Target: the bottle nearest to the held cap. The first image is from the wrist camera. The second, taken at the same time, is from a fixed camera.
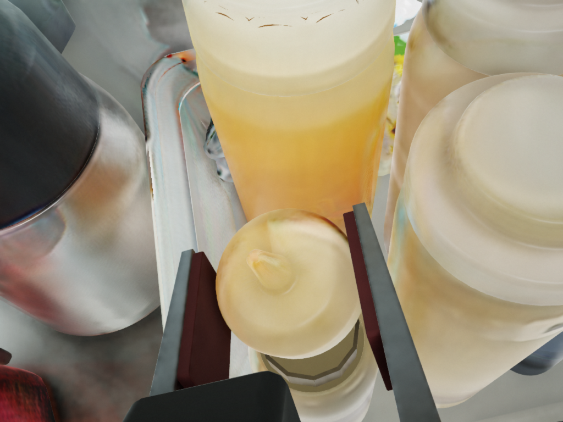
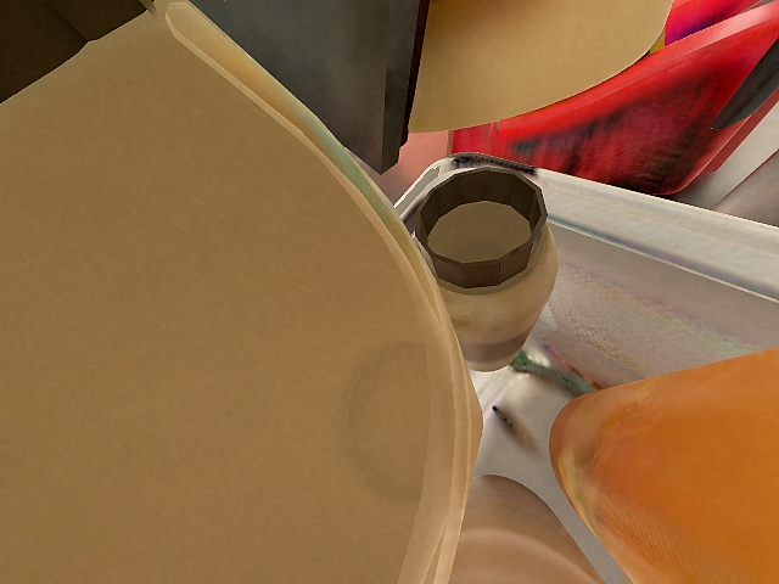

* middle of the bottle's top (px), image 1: [308, 327]
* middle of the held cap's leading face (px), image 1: [296, 286]
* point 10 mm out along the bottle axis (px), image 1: [306, 319]
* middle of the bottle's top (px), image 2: [475, 213]
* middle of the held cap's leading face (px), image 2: [485, 75]
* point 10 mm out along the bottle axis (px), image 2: [473, 186]
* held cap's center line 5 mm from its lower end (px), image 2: [485, 35]
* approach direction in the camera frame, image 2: [0.32, 0.42, 0.85]
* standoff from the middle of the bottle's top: 35.0 mm
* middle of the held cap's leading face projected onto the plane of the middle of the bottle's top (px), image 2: [485, 215]
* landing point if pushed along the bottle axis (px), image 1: [304, 319]

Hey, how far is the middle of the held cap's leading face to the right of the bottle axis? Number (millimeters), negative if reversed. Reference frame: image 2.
2.8

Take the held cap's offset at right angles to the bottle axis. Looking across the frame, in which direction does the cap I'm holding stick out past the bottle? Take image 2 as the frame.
To the right.

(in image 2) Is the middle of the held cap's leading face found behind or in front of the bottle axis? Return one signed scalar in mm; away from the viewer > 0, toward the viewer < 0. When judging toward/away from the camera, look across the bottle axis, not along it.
-1.4

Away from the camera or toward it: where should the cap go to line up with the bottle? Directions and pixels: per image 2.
Away from it

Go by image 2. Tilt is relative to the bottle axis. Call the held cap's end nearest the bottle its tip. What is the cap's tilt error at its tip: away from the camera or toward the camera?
The tip is off by 13° toward the camera.

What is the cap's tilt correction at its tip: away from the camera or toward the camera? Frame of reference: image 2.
The tip needs 13° away from the camera.
